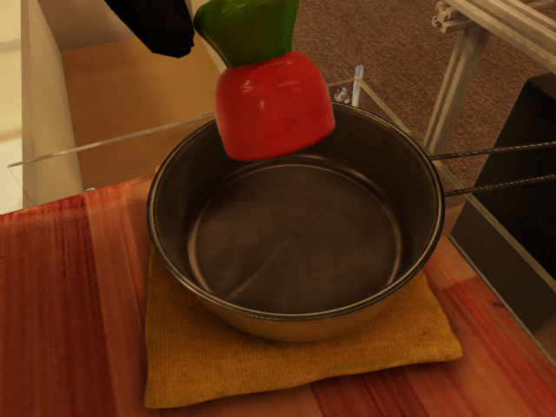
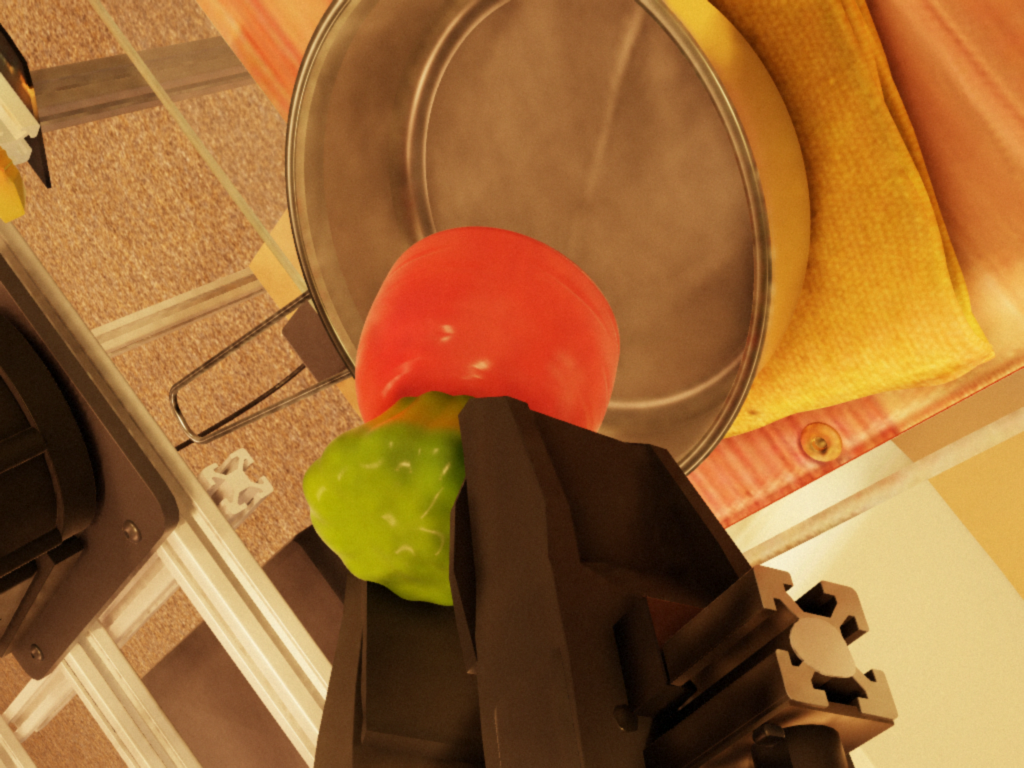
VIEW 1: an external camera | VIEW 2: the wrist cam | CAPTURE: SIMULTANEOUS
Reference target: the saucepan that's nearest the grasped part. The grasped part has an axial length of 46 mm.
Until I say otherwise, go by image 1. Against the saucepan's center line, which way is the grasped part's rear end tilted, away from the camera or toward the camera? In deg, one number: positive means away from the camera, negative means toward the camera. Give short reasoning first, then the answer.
If it were straight, the grasped part would be seen about 50° from end-on
It's seen about 74° from end-on
Its rear end leans 74 - 50 = 24° away from the camera, so its leading end points toward the camera
Answer: 24
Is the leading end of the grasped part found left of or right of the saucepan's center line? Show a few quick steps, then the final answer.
Leading end at (279, 139), saucepan at (293, 184)
Gap along the axis ≈ 11.0 mm
Pushed straight in, it lands at (279, 163)
Its miss has a component of 14.5 px left
Scale that way ≈ 2.95 px/mm
Offset = 14.5 / 2.95 = 4.9 mm
Answer: left
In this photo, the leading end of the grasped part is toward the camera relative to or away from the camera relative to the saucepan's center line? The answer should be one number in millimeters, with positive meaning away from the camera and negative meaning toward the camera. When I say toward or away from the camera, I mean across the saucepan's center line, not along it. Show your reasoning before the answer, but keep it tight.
Image 1: leading end at (279, 139), saucepan at (293, 184)
Image 2: leading end at (500, 326), saucepan at (497, 249)
Let g be the gap along the axis, d the offset away from image 1's camera, and s the offset to the right in image 1
s ≈ -4.9 mm
In image 1 it looks 14.7 mm out along the axis: 0.69 g + 0.72 d + 0.02 s = 14.7
In image 2 it looks 10.6 mm across the axis (down is positive): 0.99 d - 0.13 s = 10.6
Solving: g = 10.9 mm, d = 10.1 mm
Answer: 10.1
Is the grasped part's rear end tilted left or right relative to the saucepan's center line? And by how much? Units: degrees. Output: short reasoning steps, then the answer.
Leading end at (279, 139)
30 mm back along its center line: (253, 44)
If it were straight, that would be at (277, 53)
The difference has a component of 26.0 px left
At about 3.51 px/mm, that's 26.0 / 3.51 = 7.4 mm
Its rear end leans asin(7.4 / 30) = 14° that way, so its leading end points right
Answer: left, 14°
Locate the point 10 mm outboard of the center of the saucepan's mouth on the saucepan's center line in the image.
(294, 162)
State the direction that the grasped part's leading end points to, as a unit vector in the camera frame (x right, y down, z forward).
[0.25, 0.87, 0.43]
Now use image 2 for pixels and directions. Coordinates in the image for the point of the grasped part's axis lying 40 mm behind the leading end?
(430, 524)
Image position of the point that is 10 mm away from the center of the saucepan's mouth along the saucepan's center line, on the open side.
(459, 268)
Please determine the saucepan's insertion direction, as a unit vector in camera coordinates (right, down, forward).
[0.59, -0.38, 0.71]
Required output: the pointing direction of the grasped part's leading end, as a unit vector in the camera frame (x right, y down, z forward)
[0.21, -0.66, 0.72]
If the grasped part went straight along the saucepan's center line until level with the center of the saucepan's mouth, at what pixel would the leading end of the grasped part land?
(541, 302)
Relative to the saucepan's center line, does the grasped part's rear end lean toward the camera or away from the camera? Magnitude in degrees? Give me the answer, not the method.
toward, 11°
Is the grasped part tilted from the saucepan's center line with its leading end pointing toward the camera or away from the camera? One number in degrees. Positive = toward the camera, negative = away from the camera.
-11
